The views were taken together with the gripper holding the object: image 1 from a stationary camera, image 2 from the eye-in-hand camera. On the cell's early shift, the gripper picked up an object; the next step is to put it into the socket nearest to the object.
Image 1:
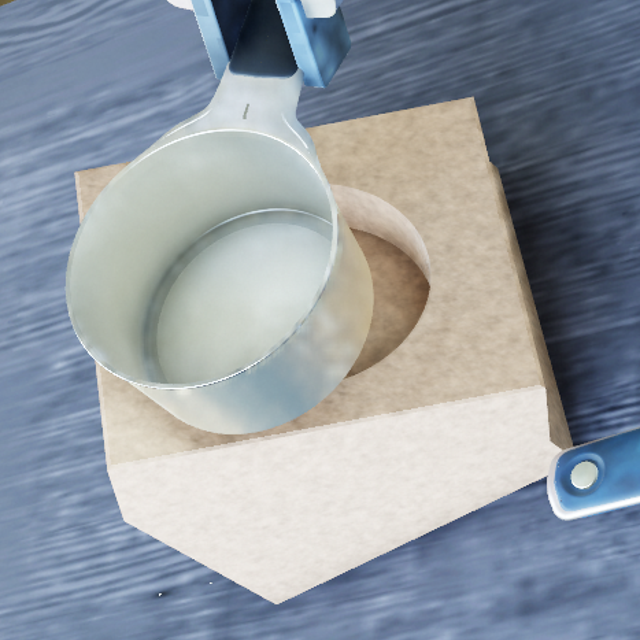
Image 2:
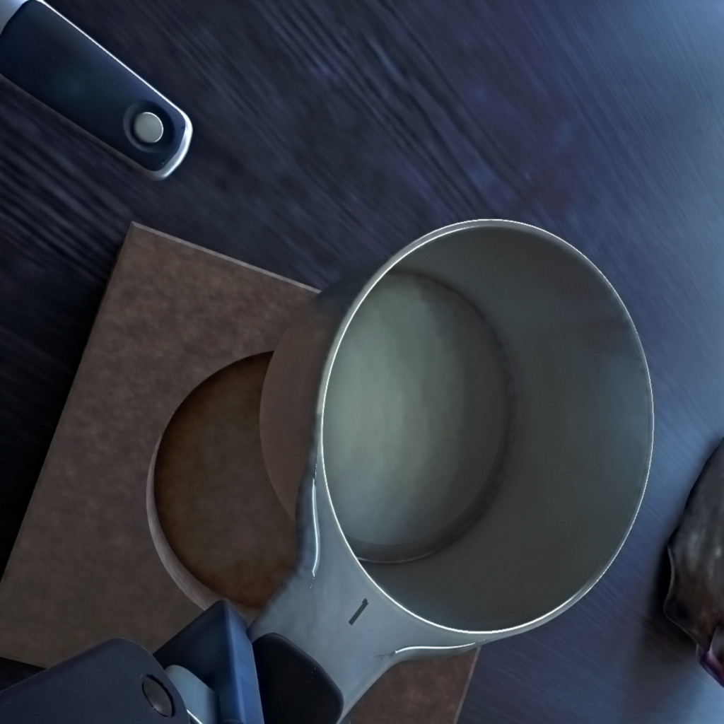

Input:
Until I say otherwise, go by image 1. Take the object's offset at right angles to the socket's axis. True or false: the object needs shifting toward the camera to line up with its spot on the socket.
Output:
False

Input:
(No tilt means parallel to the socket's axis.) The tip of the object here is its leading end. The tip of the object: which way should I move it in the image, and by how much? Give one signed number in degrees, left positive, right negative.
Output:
16°

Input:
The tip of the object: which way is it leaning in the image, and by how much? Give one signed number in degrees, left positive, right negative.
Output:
-16°

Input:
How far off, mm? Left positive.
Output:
17 mm

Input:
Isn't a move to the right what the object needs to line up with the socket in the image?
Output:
Yes

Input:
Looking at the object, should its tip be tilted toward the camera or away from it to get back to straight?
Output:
toward

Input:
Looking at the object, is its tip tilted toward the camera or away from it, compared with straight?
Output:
away

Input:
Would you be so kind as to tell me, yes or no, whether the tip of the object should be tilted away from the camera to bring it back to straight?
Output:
No
